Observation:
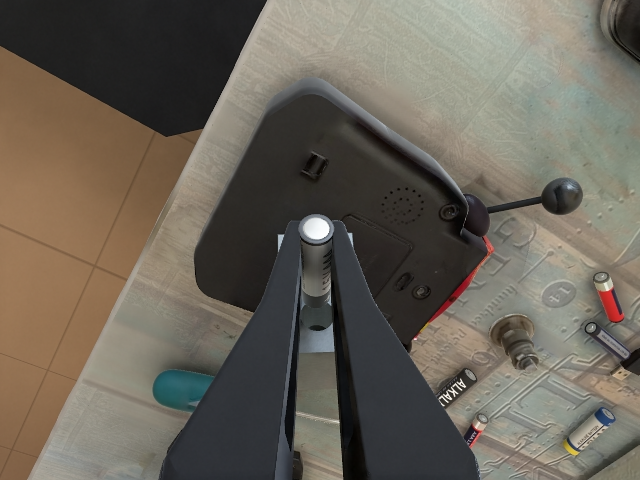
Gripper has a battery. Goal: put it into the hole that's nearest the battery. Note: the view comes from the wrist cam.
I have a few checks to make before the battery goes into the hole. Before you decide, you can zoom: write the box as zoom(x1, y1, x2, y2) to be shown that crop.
zoom(250, 230, 370, 350)
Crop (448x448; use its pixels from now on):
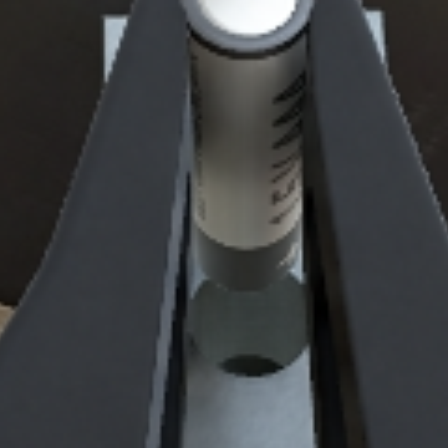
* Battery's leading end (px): (246, 251)
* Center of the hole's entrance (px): (251, 317)
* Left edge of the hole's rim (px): (188, 315)
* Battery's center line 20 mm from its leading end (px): (246, 150)
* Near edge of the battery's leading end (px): (244, 299)
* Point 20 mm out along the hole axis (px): (255, 229)
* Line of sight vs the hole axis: 23°
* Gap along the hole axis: 10 mm
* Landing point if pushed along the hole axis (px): (244, 293)
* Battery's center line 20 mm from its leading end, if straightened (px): (248, 152)
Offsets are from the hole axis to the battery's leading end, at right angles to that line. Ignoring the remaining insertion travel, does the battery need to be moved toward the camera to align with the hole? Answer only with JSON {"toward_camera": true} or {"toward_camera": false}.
{"toward_camera": true}
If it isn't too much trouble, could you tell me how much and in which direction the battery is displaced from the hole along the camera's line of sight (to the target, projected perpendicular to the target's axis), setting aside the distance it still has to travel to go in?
2 mm away from the camera
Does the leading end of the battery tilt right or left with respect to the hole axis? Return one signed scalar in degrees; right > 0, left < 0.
1
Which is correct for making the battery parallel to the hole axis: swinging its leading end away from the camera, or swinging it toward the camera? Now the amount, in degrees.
Away, 1°
